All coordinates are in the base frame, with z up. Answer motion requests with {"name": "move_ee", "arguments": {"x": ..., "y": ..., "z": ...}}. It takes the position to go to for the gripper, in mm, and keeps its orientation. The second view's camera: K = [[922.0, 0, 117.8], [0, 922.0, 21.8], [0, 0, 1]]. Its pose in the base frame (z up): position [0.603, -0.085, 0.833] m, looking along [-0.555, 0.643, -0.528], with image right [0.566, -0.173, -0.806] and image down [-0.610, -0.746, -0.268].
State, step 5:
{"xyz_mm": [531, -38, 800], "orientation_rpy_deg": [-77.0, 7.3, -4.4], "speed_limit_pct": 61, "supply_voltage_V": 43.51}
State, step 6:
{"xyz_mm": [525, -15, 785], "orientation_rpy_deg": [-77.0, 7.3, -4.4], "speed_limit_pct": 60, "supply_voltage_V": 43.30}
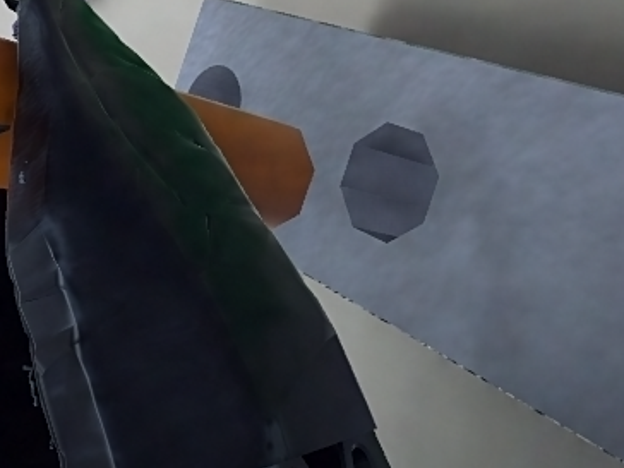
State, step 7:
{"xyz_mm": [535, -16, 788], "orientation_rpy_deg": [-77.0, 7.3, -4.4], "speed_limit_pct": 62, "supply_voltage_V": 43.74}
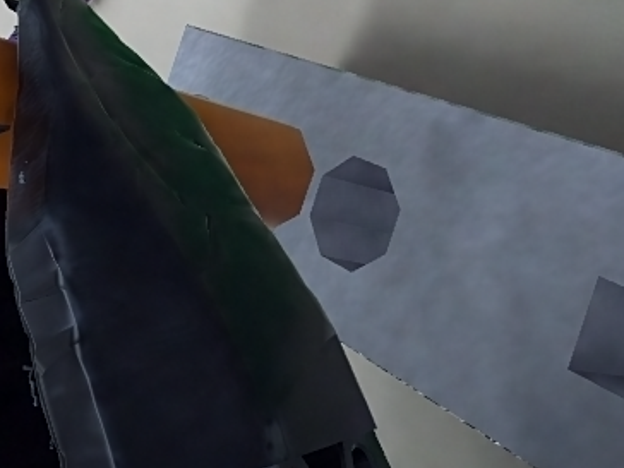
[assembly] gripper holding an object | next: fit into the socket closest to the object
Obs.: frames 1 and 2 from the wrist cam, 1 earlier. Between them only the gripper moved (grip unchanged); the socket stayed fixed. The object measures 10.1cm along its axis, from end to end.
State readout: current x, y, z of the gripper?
[535, -16, 788]
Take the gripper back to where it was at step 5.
{"name": "move_ee", "arguments": {"x": 531, "y": -38, "z": 800}}
